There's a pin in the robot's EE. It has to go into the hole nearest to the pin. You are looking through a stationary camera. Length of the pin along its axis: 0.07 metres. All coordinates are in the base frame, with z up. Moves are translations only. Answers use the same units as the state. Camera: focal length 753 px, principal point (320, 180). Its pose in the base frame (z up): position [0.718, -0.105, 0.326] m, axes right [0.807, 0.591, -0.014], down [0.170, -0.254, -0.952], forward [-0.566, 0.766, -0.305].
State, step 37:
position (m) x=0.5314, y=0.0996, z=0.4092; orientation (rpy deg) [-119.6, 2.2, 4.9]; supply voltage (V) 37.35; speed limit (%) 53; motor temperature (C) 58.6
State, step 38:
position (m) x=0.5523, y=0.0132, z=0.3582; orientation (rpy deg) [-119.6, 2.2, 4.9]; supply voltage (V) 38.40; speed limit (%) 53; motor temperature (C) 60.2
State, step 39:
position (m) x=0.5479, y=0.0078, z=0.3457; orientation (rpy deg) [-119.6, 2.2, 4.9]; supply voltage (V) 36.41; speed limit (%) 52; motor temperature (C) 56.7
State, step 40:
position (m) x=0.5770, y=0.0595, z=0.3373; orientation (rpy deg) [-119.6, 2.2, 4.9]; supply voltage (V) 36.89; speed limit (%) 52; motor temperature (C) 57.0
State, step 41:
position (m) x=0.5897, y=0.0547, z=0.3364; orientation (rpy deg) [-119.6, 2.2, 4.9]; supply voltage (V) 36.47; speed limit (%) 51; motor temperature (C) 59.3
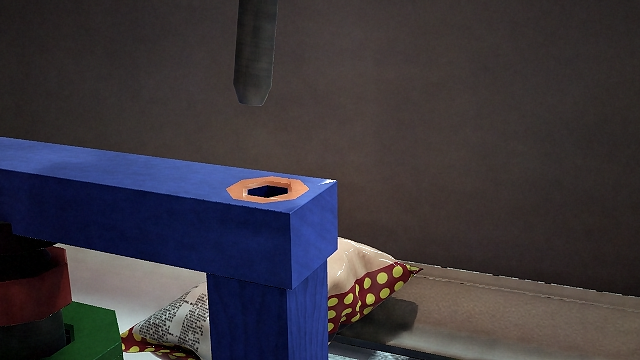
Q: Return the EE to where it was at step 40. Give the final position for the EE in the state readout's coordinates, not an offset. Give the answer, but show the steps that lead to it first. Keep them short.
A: Now at x=0.5897, y=0.0547, z=0.3364
Move by x=-0.0127, y=0.0048, z=0.0009
x: 0.5897 - 0.0127 = 0.5770
y: 0.0547 + 0.0048 = 0.0595
z: 0.3364 + 0.0009 = 0.3373
Answer: x=0.5770, y=0.0595, z=0.3373
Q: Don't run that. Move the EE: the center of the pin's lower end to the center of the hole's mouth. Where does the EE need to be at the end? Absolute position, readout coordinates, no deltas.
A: x=0.5877, y=0.0625, z=0.3103
